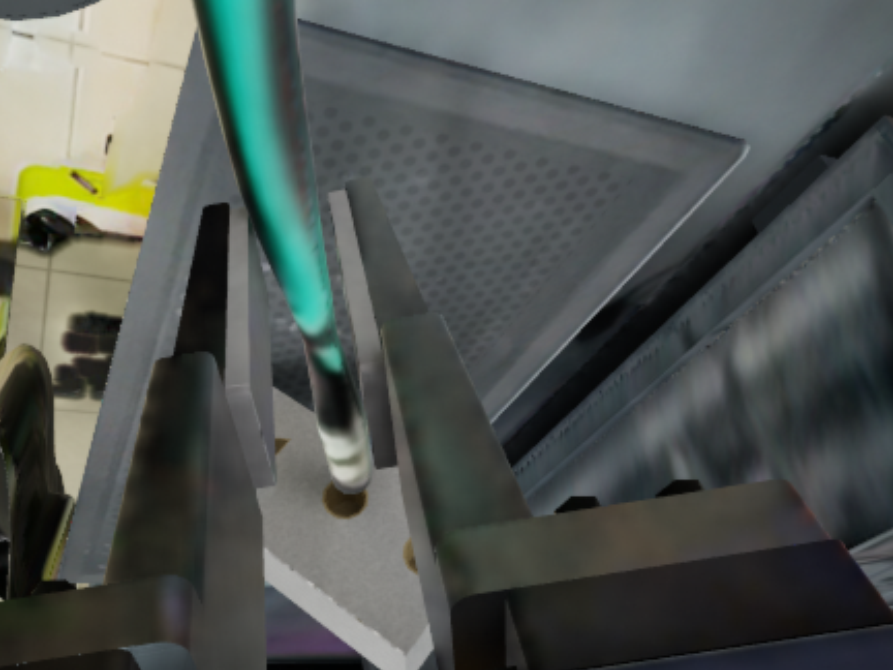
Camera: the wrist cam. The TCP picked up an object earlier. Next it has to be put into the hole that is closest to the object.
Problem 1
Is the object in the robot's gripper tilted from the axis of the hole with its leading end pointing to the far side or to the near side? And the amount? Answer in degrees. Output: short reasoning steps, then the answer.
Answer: Leading end at (351, 476)
50 mm back along its center line: (336, 376)
If it were straight, that would be at (340, 370)
The difference has a component of 5.8 px to the near side
At about 3.79 px/mm, that's 5.8 / 3.79 = 1.5 mm
Its back end leans asin(1.5 / 50) = 2° that way, so its leading end points to the far side
=> Far side, 2°

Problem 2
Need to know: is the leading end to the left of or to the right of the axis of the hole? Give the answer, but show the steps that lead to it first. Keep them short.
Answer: Leading end at (351, 476), hole at (345, 497)
Gap along the axis ≈ 18.8 mm
Pushed straight in, it lands at (354, 505)
Its miss has a component of 8.7 px right
Scale that way ≈ 3.43 px/mm
Offset = 8.7 / 3.43 = 2.5 mm
=> Right

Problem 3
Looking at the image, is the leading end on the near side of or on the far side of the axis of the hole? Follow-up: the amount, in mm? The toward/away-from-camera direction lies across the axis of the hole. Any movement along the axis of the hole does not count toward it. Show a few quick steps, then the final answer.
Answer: Leading end at (351, 476), hole at (345, 497)
Gap along the axis ≈ 18.8 mm
Pushed straight in, it lands at (354, 505)
Its miss has a component of 8.9 px to the near side
Scale that way ≈ 3.12 px/mm
Offset = 8.9 / 3.12 = 2.9 mm
=> Near side, 2.9 mm

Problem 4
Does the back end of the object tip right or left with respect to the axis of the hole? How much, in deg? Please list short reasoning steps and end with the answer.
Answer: Leading end at (351, 476)
50 mm back along its center line: (336, 376)
If it were straight, that would be at (340, 370)
The difference has a component of 4.8 px left
At about 4.61 px/mm, that's 4.8 / 4.61 = 1.0 mm
Its back end leans asin(1.0 / 50) = 1° that way, so its leading end points right
=> Left, 1°

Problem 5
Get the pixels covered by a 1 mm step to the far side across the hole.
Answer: 3.1

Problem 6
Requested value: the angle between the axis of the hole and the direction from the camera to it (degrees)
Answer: 26°

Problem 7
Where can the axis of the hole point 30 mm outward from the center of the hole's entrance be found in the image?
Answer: (339, 447)

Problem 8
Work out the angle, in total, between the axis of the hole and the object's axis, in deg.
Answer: 2°
